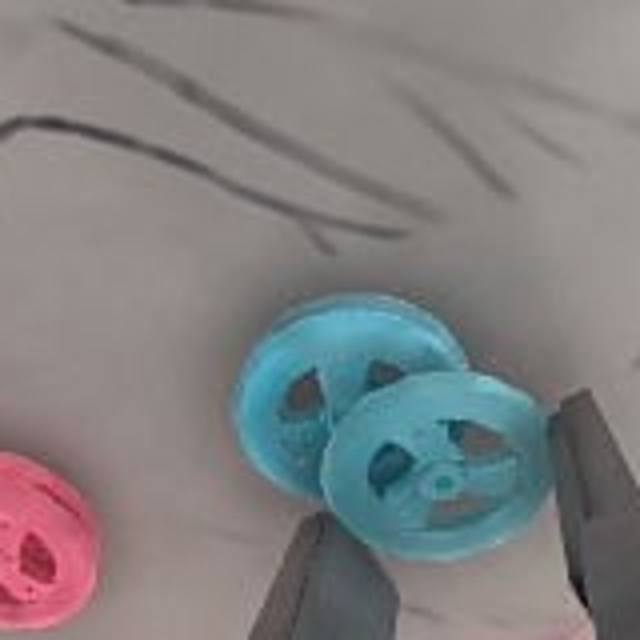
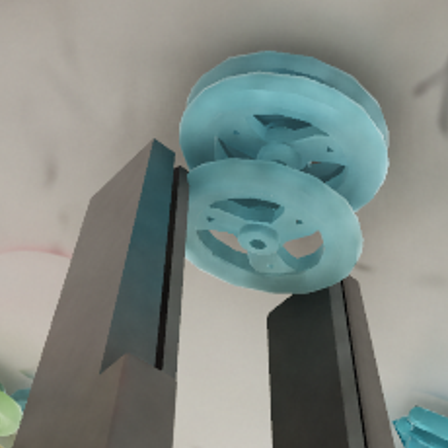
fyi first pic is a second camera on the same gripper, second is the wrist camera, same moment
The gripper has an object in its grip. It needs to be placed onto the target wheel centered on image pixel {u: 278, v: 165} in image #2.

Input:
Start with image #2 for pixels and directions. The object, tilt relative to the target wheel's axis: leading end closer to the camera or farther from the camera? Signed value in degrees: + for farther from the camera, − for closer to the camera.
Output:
1
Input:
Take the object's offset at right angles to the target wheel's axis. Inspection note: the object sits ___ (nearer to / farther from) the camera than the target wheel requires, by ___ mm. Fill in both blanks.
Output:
Farther from, 12.4 mm
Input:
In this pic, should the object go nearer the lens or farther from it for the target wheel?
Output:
Nearer
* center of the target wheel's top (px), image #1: [353, 424]
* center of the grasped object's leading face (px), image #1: [439, 458]
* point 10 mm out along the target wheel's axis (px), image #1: [358, 476]
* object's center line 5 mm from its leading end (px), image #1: [444, 483]
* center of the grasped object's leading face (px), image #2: [264, 217]
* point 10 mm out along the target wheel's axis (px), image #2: [265, 223]
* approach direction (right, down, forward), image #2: [0.20, -0.69, 0.69]
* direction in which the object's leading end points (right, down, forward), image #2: [0.20, -0.69, 0.70]
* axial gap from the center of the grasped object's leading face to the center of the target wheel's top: 0.7 mm
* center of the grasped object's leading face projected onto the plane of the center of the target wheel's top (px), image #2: [265, 213]
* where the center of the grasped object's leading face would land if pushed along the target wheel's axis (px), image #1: [438, 455]
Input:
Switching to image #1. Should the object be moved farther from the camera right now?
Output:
No
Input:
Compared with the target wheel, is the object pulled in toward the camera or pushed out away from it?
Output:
Pushed out
